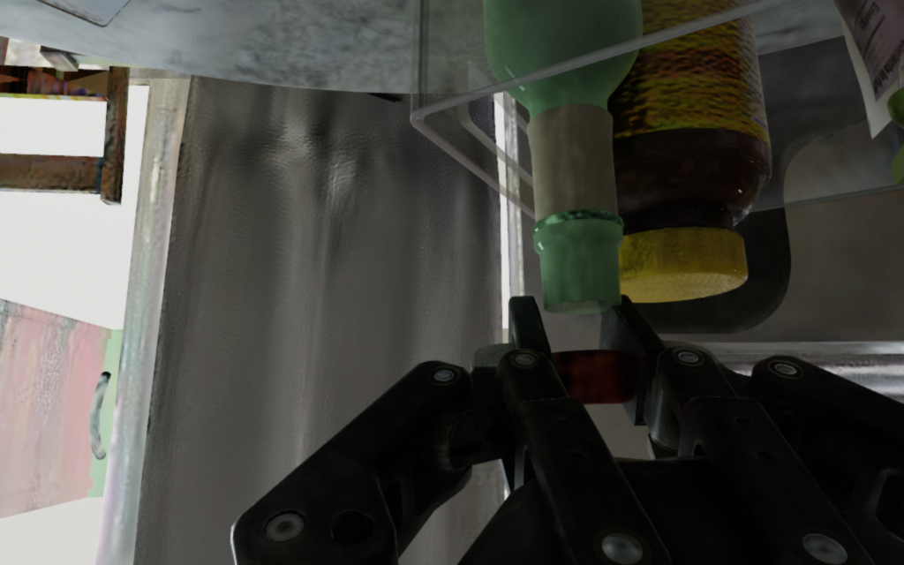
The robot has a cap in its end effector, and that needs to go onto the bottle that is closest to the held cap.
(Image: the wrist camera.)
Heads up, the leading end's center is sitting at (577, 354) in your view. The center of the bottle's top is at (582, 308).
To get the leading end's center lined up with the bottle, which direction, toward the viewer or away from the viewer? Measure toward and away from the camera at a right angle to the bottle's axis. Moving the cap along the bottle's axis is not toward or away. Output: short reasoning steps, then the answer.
Leading end at (577, 354), bottle at (582, 308)
Gap along the axis ≈ 13.6 mm
Pushed straight on, it lands at (574, 305)
Its miss has a component of 3.2 px toward the viewer
Scale that way ≈ 0.64 px/mm
Offset = 3.2 / 0.64 = 5.0 mm
=> Away
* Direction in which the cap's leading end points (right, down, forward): [-0.03, -0.97, 0.23]
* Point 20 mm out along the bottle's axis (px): (586, 379)
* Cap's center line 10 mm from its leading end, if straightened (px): (579, 392)
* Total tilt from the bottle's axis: 1 degree
